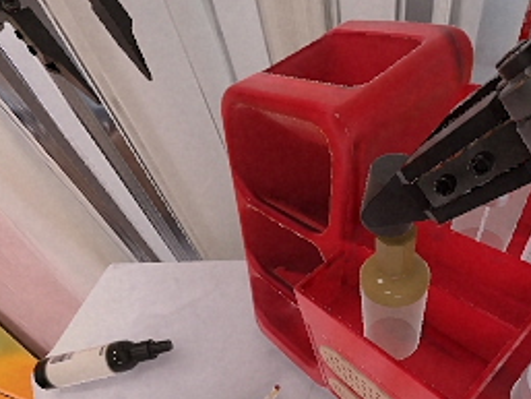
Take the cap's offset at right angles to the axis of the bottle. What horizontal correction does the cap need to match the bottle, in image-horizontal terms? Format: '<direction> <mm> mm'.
right 4.4 mm
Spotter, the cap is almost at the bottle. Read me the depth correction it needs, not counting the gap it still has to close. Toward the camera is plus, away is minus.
+3.0 mm
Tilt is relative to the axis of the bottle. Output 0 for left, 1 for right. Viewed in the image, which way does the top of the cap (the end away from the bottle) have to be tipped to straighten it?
0
